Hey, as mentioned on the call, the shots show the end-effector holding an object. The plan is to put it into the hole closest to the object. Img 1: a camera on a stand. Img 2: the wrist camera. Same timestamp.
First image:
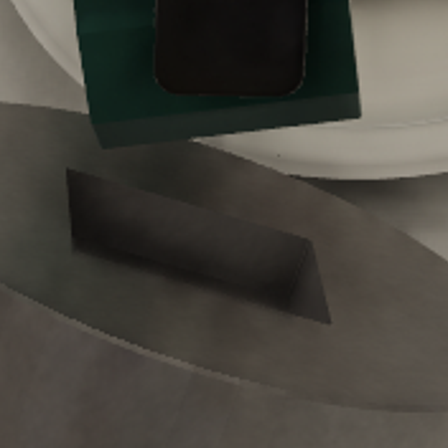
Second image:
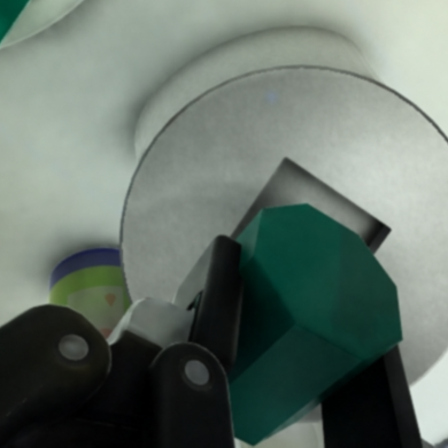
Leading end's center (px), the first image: (229, 108)
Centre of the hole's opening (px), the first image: (195, 244)
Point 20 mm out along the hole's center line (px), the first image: (237, 129)
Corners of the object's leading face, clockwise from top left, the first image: (100, 94), (356, 63), (363, 123), (100, 154)
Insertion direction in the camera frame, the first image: [-0.29, 0.88, 0.38]
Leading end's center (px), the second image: (287, 266)
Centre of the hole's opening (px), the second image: (299, 249)
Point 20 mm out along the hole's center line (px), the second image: (300, 265)
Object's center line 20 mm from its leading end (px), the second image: (280, 324)
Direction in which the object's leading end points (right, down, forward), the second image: [0.11, -0.55, 0.83]
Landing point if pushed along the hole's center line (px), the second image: (287, 247)
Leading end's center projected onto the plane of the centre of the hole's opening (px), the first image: (184, 234)
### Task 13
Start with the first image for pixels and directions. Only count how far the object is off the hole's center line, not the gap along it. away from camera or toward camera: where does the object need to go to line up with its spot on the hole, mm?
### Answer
toward camera, 2.9 mm
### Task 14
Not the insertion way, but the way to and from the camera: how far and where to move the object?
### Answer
2.9 mm closer to the camera
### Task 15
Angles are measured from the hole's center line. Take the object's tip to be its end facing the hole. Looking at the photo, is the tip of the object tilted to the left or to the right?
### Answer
To the right.
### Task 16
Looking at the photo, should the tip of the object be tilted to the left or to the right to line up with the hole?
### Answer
To the left.
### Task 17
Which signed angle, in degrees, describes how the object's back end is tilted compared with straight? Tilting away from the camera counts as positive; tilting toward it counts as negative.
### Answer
-17°
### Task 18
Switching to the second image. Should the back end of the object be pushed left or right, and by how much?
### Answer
Right, 5°
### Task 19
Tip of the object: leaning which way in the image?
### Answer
Right
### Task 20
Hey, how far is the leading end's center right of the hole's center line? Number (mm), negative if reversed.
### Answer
-3.6
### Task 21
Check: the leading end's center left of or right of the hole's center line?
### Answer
Left
